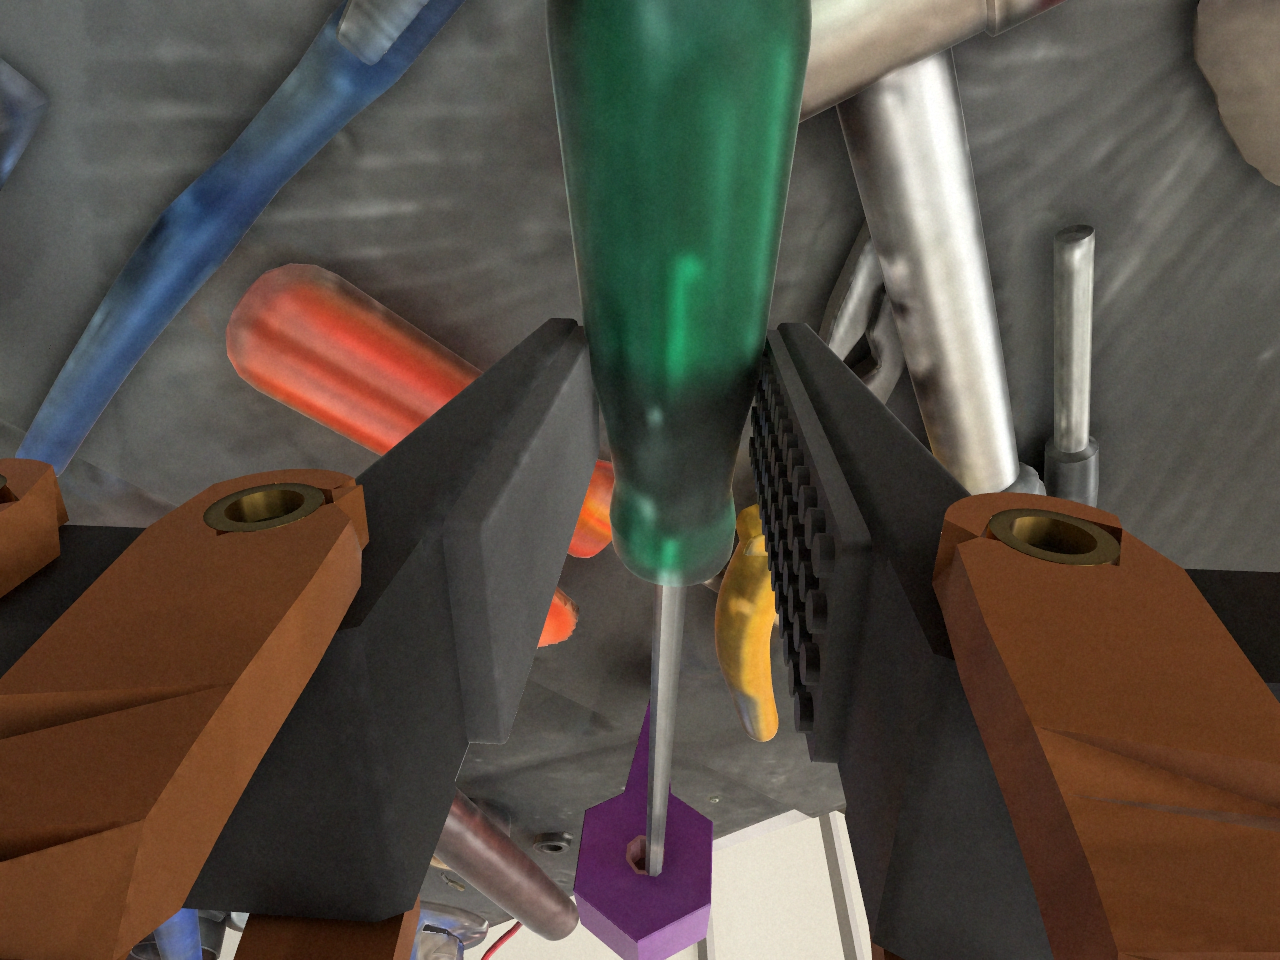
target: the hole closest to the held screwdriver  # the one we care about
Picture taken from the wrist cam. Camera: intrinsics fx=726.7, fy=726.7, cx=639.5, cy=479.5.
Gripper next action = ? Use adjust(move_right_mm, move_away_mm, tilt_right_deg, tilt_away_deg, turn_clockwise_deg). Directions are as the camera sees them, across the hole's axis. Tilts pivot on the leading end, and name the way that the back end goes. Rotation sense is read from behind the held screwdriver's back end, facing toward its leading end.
adjust(-2.5, 4.8, -1, -3, 0)
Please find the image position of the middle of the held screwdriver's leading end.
(653, 868)
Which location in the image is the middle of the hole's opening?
(645, 854)
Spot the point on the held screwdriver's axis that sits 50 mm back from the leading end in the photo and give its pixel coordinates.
(654, 784)
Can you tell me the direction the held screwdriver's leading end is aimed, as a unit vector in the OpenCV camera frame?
[0.01, 0.77, 0.64]
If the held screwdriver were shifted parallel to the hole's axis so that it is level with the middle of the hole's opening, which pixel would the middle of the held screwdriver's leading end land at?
(653, 871)
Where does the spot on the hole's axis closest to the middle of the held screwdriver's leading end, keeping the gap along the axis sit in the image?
(645, 851)
